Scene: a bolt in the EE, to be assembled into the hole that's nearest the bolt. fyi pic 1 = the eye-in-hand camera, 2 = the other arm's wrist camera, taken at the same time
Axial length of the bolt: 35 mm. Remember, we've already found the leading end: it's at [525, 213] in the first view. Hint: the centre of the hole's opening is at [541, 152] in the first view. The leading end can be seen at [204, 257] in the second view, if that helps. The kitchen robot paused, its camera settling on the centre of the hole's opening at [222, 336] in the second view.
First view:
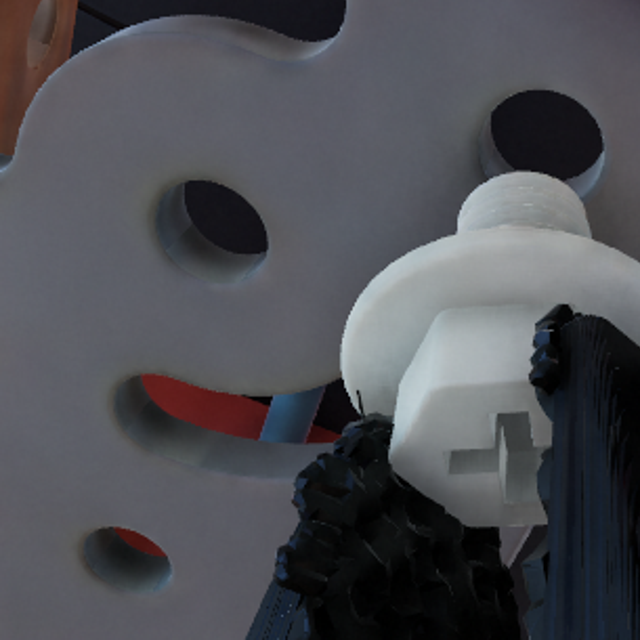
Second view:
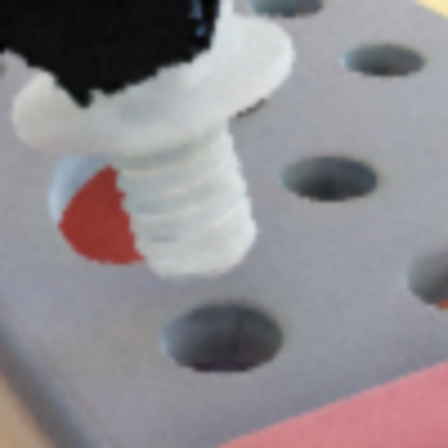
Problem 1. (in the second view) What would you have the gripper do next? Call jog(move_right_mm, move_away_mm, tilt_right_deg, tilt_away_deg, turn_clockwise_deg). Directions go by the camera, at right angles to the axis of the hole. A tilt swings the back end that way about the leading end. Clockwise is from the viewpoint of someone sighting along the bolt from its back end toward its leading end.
jog(2.4, -2.5, 14, -2, 0)

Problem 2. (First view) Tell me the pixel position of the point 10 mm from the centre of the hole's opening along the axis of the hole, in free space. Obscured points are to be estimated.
[529, 185]

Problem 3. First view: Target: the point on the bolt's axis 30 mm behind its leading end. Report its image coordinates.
[518, 411]

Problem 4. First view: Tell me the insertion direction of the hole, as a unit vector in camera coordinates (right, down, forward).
[0.13, -0.50, 0.85]

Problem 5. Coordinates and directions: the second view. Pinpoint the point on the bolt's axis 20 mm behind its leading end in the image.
[163, 114]

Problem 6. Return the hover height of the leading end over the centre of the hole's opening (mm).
10 mm

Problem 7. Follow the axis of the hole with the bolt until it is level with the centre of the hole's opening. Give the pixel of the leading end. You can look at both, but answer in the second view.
[204, 326]

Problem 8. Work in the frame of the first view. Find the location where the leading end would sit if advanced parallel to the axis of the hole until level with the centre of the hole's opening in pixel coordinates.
[537, 178]
